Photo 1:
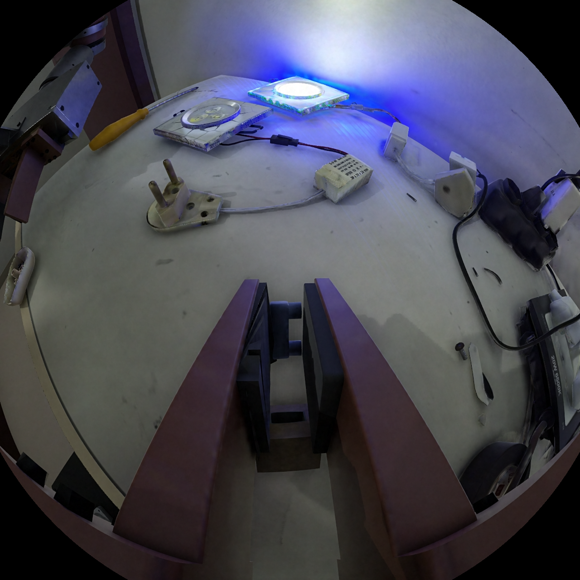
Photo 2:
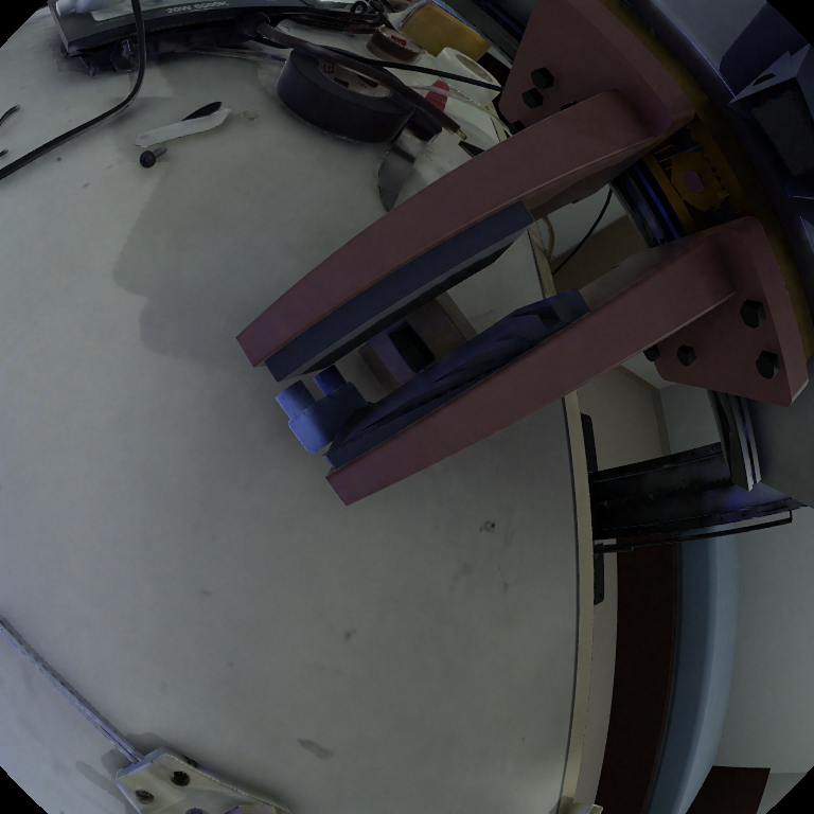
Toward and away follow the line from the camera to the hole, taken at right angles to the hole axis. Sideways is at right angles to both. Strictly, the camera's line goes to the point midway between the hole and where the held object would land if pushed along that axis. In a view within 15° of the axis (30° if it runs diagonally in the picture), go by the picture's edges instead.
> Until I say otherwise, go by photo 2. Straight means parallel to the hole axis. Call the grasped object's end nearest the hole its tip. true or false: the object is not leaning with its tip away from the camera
false
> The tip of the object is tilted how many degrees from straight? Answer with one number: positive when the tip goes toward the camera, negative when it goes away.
-7°
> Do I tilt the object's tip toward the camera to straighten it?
Yes.
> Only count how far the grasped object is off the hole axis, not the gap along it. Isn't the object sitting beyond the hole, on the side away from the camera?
Yes
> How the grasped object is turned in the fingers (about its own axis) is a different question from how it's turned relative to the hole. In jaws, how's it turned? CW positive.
-3°
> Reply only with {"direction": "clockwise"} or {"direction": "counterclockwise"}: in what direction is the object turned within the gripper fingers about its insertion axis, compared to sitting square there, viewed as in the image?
{"direction": "counterclockwise"}
